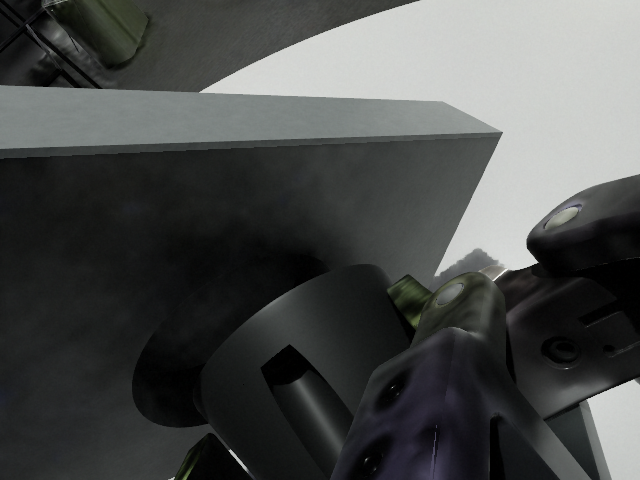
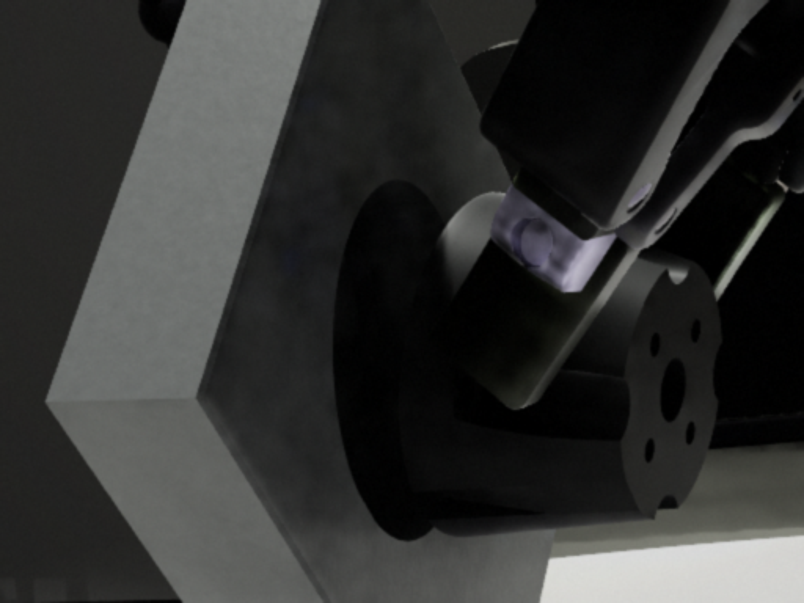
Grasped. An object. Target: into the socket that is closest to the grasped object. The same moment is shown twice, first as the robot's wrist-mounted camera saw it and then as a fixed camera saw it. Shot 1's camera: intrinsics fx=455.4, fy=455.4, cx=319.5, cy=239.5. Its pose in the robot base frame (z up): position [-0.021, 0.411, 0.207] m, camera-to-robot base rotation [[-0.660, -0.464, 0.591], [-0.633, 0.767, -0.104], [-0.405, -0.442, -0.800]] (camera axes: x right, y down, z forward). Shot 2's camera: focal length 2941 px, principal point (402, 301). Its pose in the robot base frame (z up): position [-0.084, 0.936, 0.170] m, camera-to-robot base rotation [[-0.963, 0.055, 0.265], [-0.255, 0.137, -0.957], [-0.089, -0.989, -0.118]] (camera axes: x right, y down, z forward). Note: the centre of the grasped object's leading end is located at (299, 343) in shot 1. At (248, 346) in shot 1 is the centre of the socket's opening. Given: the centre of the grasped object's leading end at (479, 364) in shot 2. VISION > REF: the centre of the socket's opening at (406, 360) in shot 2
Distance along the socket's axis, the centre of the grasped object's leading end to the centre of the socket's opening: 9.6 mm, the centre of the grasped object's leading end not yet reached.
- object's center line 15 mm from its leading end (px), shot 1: (329, 389)
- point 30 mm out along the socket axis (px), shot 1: (306, 431)
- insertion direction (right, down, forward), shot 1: [-0.57, -0.56, 0.60]
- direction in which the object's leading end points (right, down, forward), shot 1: [-0.55, -0.68, 0.49]
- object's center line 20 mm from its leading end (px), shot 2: (580, 377)
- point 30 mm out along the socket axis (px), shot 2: (564, 355)
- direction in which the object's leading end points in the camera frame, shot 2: [-0.88, -0.11, 0.46]
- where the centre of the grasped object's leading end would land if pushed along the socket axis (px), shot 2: (431, 366)
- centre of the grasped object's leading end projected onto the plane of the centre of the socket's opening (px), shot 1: (281, 321)

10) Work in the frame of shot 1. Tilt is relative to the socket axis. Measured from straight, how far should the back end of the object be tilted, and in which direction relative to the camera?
9°, toward the camera

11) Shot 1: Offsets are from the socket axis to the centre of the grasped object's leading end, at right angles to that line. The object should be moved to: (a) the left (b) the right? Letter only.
a

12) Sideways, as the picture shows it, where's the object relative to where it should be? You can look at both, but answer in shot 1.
Too far right

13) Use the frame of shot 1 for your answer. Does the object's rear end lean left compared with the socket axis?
yes

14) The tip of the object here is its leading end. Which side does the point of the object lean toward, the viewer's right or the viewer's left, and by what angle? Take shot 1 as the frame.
The viewer's right, 4°

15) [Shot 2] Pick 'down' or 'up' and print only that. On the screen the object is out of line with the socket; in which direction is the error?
down

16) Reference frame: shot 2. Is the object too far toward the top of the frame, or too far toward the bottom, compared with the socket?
Too far toward the bottom
